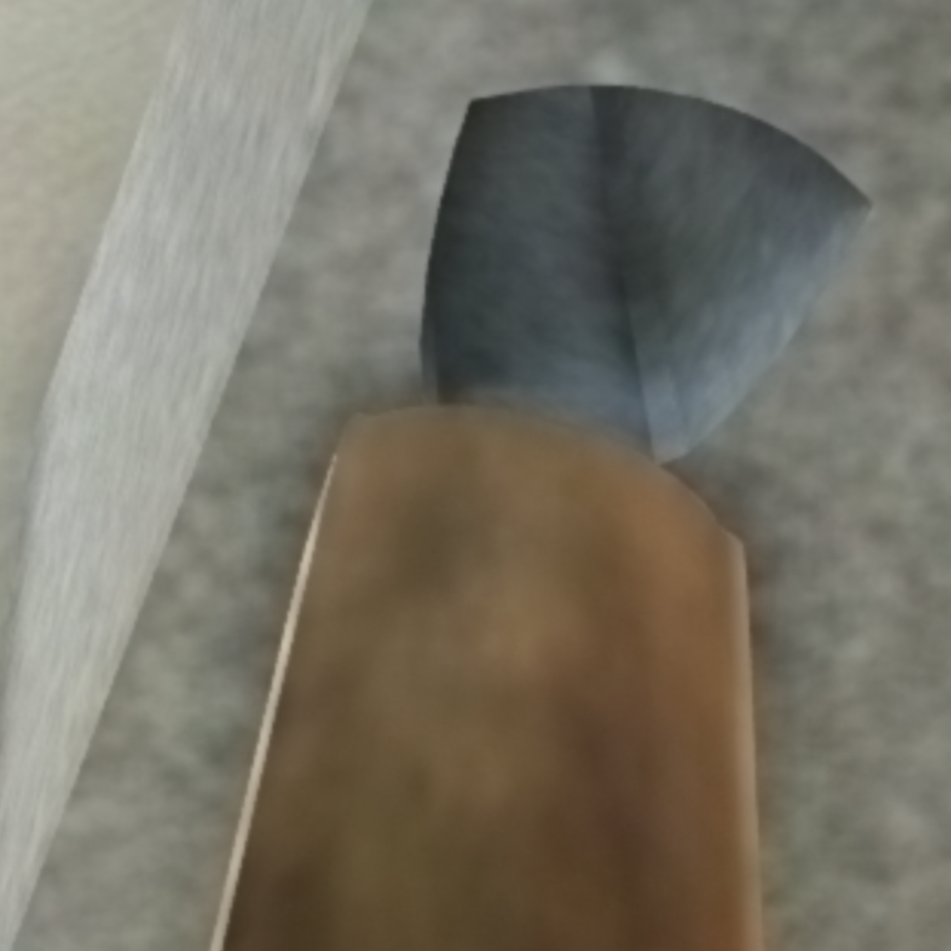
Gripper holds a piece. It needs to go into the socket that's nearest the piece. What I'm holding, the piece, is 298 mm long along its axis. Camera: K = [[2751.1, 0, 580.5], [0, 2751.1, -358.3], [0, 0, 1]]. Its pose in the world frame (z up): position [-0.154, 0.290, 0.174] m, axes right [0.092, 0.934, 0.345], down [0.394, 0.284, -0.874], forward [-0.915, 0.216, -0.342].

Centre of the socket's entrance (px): [622, 274]
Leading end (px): [494, 584]
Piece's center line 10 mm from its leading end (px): [466, 838]
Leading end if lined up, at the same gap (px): [663, 509]
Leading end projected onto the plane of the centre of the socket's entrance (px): [473, 341]
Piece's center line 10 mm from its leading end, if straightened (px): [517, 844]
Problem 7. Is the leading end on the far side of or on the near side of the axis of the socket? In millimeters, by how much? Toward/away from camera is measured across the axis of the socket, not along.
Far side, 1.9 mm
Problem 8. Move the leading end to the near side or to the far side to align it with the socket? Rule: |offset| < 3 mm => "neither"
neither
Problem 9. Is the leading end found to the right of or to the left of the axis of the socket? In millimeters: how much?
Left, 5.4 mm
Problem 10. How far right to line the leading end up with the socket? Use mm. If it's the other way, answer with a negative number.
5.4
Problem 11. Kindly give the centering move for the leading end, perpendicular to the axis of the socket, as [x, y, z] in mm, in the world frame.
[0.0, 4.0, 4.1]
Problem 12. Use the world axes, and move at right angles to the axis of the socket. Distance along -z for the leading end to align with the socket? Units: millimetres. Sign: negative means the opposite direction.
-4.1
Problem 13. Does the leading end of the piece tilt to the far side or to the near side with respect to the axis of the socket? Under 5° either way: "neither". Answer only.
neither
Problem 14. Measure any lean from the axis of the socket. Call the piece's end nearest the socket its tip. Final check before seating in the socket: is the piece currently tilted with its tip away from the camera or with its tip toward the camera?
It is tilted with its tip 2° away from the camera.
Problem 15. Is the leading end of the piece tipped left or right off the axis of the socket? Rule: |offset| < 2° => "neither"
Right
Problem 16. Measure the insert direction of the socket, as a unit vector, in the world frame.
[-1.00, 0.00, 0.00]
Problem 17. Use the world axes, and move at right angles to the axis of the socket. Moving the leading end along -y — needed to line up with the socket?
No
